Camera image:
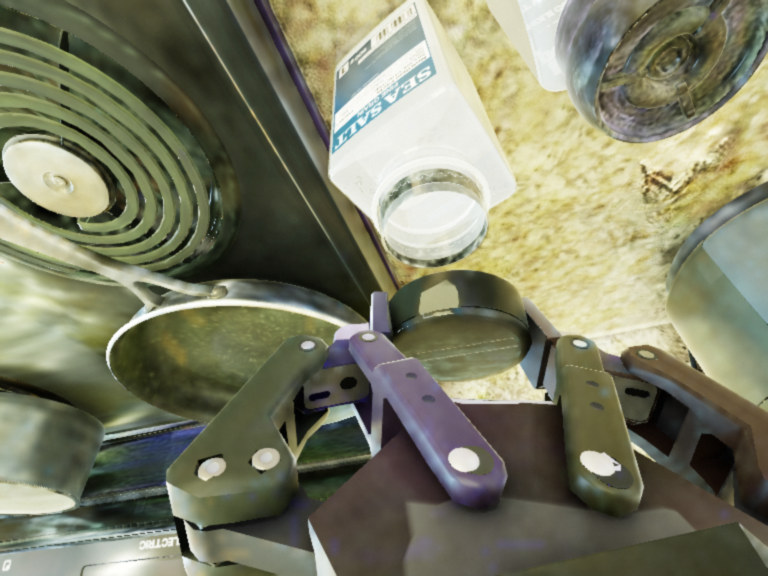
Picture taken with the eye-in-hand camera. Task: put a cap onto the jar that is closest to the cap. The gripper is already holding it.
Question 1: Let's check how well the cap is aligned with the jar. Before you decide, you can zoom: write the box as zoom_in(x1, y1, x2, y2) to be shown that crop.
zoom_in(310, 130, 550, 370)
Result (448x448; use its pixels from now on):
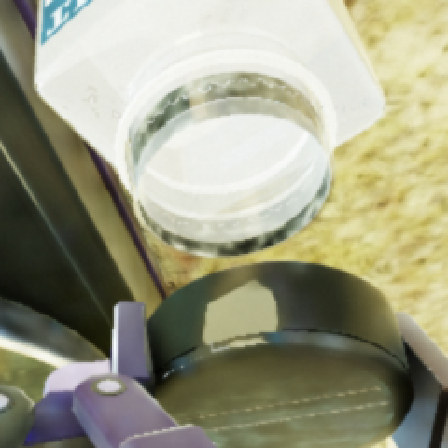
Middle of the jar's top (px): [233, 192]
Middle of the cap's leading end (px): [267, 339]
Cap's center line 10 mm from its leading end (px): [271, 378]
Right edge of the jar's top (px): [337, 170]
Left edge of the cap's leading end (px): [146, 353]
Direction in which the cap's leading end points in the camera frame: [0.02, -0.80, 0.61]
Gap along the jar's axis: 35.5 mm
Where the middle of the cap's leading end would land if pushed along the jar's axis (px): [244, 223]

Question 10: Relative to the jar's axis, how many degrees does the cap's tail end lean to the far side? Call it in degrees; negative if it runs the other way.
0.6

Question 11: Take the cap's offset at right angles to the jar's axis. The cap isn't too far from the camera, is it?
Yes, it is.

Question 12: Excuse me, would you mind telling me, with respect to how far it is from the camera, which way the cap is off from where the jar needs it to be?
Too far from the camera

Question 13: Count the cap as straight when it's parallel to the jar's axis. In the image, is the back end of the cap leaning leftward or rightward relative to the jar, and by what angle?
Leftward, 4.2°

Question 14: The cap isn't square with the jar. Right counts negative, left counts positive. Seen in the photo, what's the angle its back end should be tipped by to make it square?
-4.2°
